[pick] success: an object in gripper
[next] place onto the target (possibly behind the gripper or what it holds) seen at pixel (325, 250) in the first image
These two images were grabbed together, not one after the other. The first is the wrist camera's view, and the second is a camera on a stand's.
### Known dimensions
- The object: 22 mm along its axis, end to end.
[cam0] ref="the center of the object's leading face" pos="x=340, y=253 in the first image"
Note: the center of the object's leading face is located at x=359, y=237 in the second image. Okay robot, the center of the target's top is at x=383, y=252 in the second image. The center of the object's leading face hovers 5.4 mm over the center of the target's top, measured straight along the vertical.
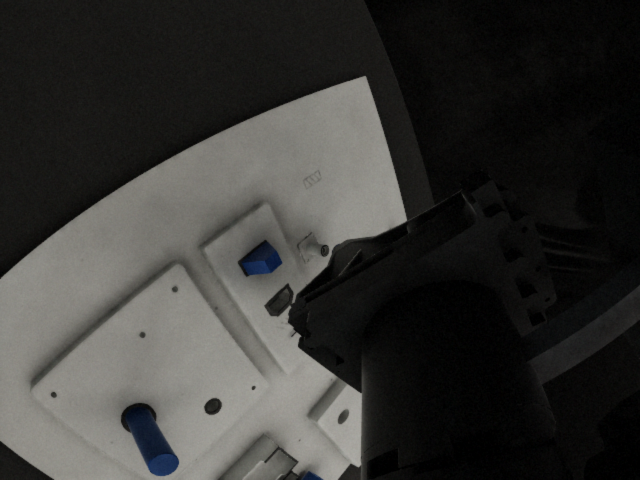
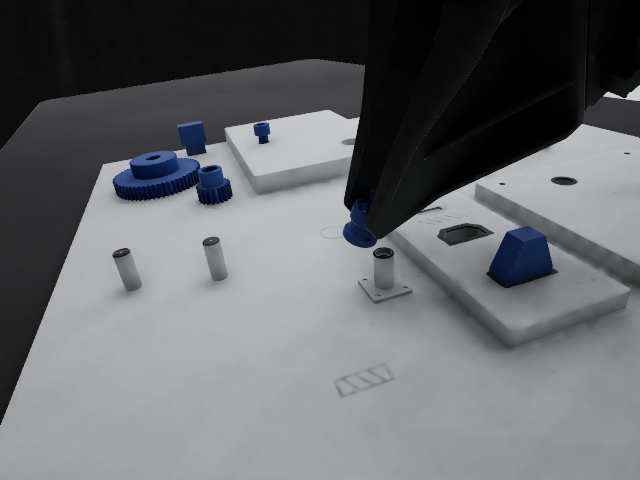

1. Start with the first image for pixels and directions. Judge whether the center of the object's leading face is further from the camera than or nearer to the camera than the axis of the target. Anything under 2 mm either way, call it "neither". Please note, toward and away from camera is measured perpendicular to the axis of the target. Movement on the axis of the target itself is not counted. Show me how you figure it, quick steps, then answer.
The first image: leading end at x=340, y=253, target at x=325, y=250
The second image: leading end at x=359, y=237, target at x=383, y=252
Let g be the gap along the axis, d the offset away from the first image's camera, and s the offset downward in the first image
s ≈ 0.2 mm
In the first image it looks 10.7 mm out along the axis: 0.74 g + 0.68 d = 10.7
In the second image it looks -9.4 mm across the axis (right is positive): -0.96 d + 0.28 s = -9.4
Solving: g = 5.4 mm, d = 9.8 mm
So: Further
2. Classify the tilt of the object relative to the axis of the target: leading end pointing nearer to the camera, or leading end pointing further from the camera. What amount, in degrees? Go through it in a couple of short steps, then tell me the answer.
If it were straight, the object would be seen about 50° from end-on
It's seen about 30° from end-on
Its rear end leans 50 - 30 = 20° nearer to the camera, so its leading end points further from the camera
So: 20° further
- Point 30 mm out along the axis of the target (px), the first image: x=359, y=256
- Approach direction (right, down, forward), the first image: [-0.72, -0.09, 0.69]
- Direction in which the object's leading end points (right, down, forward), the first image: [-0.43, -0.06, 0.90]
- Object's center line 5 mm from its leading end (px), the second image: x=363, y=227
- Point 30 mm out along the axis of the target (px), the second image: x=381, y=181
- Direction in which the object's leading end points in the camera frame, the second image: [-0.24, 0.79, 0.57]
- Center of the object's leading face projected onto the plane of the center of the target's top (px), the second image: x=360, y=249
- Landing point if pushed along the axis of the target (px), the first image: x=334, y=252
